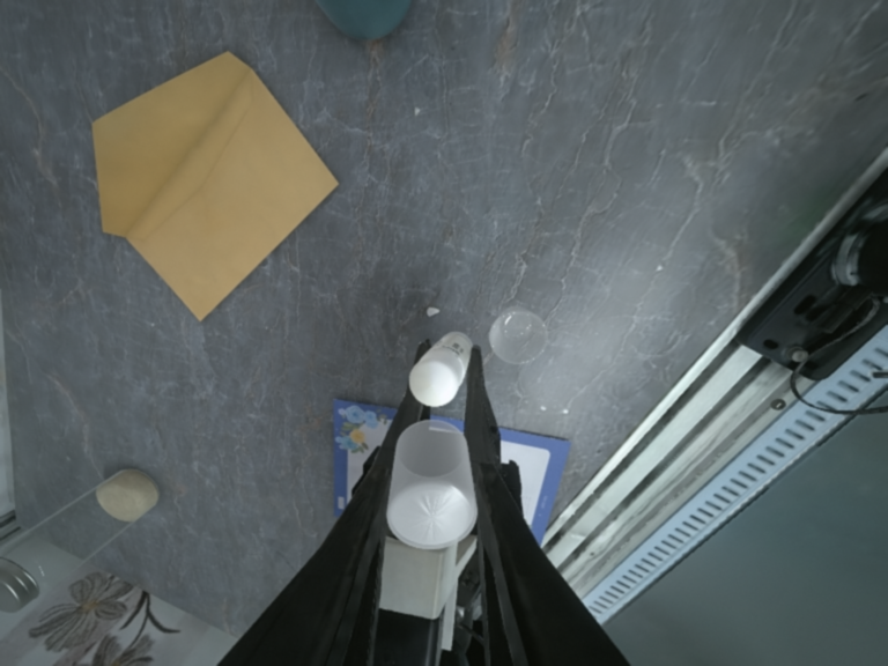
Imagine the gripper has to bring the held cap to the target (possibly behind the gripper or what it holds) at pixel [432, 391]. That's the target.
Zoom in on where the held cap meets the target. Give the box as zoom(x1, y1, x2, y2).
zoom(360, 330, 570, 540)
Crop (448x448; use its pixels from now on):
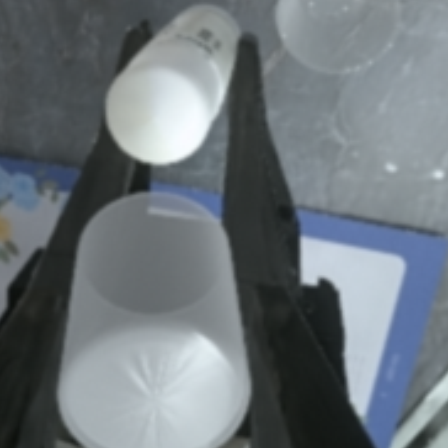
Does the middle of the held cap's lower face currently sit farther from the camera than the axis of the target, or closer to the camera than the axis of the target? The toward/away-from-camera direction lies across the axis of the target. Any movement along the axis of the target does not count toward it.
farther
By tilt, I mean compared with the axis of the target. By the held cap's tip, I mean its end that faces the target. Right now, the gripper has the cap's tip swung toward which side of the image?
Left
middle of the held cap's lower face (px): (154, 256)
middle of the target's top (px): (155, 131)
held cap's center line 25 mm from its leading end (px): (154, 383)
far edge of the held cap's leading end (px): (133, 315)
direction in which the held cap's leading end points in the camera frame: [-0.04, -0.32, 0.95]
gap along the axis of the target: 33.1 mm
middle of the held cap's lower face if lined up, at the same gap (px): (117, 227)
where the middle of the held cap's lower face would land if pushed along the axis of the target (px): (183, 154)
